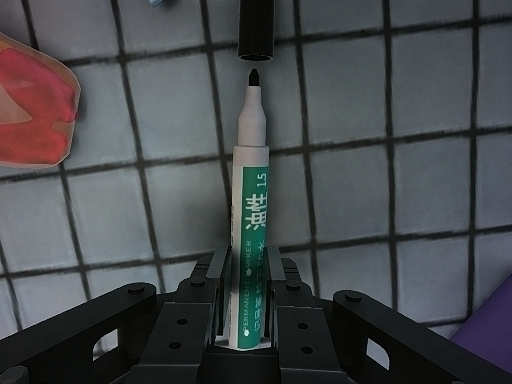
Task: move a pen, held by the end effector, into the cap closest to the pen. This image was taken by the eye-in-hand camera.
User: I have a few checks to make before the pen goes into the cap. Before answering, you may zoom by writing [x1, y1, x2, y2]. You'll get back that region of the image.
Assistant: [210, 10, 340, 140]
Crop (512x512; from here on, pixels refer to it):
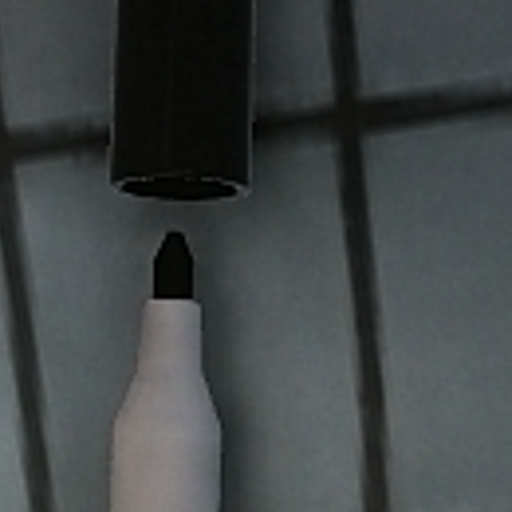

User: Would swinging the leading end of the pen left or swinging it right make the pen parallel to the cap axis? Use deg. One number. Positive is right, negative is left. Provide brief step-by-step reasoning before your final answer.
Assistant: Leading end at [174, 231]
20 mm back along its center line: [167, 428]
If it were straight, that would be at [169, 428]
The difference has a component of 1.7 px left
At about 9.37 px/mm, that's 1.7 / 9.37 = 0.2 mm
Its rear end leans asin(0.2 / 20) = 1° that way, so its leading end points right
=> -1
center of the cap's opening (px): [179, 189]
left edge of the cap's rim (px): [122, 187]
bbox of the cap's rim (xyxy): [124, 178, 236, 199]
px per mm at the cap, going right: 9.5
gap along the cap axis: 4.7 mm
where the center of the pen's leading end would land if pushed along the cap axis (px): [176, 184]
